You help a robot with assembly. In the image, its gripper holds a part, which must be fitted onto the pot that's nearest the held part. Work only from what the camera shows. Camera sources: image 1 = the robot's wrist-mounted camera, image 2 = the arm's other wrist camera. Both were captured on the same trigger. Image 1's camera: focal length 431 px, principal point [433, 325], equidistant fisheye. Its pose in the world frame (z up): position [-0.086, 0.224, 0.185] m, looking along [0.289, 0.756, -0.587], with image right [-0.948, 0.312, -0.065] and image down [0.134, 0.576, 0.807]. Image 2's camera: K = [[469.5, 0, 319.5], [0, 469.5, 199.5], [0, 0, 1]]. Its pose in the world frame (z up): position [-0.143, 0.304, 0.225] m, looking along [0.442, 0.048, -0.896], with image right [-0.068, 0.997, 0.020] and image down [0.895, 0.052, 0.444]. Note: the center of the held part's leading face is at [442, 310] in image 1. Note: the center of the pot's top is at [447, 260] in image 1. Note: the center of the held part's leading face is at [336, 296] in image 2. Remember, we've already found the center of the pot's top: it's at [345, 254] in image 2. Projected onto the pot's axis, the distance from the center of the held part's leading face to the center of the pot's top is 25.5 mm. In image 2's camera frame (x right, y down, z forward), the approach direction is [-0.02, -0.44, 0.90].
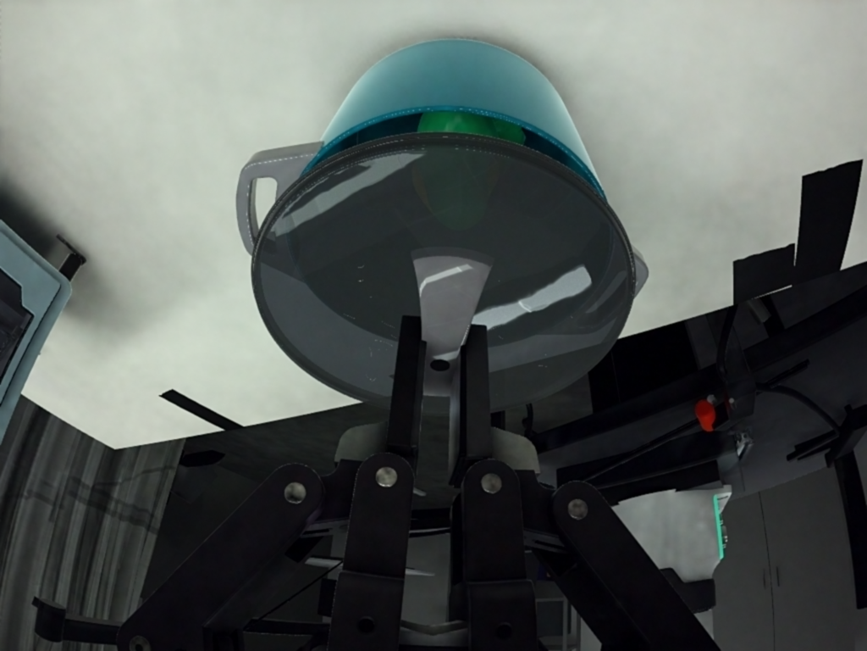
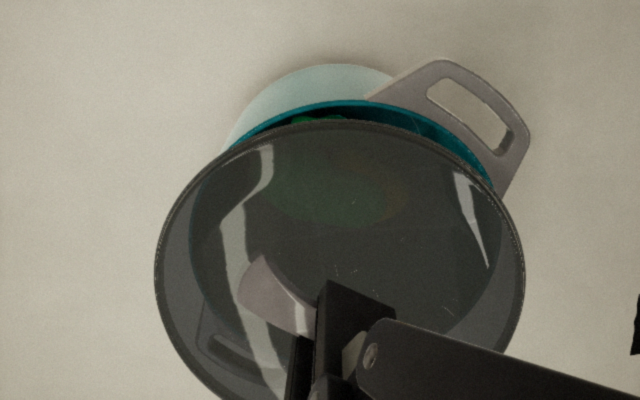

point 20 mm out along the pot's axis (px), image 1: [444, 306]
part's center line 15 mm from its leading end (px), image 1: [440, 351]
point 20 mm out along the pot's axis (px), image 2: [349, 288]
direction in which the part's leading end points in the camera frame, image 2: [0.04, -0.40, 0.92]
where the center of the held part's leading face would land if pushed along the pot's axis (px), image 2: [333, 251]
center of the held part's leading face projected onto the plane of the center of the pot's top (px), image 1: [446, 250]
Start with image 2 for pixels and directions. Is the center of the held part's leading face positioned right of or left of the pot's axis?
left
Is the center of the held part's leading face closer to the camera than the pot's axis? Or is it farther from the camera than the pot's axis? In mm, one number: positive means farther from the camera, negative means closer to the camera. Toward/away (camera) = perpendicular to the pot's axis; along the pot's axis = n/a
-1.8
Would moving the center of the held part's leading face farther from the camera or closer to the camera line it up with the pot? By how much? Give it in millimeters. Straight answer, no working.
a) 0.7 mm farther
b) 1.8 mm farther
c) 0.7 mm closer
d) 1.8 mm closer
b
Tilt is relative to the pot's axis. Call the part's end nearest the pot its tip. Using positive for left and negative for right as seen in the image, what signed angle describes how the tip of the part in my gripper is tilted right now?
-3°
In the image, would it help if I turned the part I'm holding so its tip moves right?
No
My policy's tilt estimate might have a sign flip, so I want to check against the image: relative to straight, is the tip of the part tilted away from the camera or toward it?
The tip is tilted away from the camera.
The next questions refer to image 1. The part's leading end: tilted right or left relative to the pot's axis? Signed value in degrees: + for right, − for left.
-1
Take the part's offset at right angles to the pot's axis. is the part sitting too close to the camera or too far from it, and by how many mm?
too close to the camera, 4.7 mm
